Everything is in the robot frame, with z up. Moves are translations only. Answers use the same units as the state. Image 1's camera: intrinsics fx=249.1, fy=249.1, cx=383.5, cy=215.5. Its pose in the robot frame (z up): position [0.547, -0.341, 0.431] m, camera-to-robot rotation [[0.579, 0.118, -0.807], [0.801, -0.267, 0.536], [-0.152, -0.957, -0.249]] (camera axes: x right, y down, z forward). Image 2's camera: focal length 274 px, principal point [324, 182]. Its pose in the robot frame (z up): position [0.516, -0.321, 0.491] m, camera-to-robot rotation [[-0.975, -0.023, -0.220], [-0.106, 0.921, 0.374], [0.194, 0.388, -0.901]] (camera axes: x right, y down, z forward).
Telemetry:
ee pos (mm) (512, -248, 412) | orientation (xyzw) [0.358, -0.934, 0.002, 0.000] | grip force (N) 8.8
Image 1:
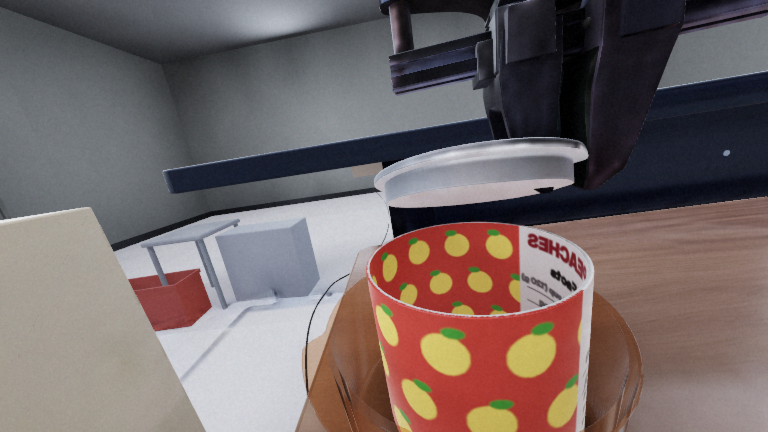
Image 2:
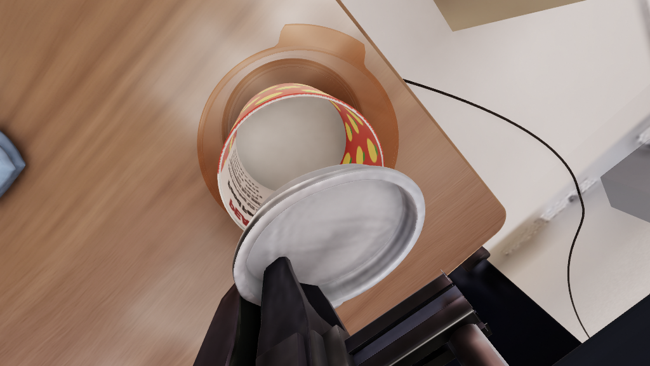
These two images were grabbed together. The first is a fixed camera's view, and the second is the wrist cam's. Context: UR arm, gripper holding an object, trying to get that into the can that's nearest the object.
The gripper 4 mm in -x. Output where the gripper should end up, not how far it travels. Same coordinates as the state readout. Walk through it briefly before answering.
Now at (512, -248, 412)
Move by (-4, 0, 0)
x: 512 - 4 = 508
y: -248 + 0 = -248
z: 412 + 0 = 412
Answer: (508, -248, 412)
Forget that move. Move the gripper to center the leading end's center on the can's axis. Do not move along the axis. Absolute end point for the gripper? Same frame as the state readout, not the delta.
(519, -262, 412)
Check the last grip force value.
8.8 N
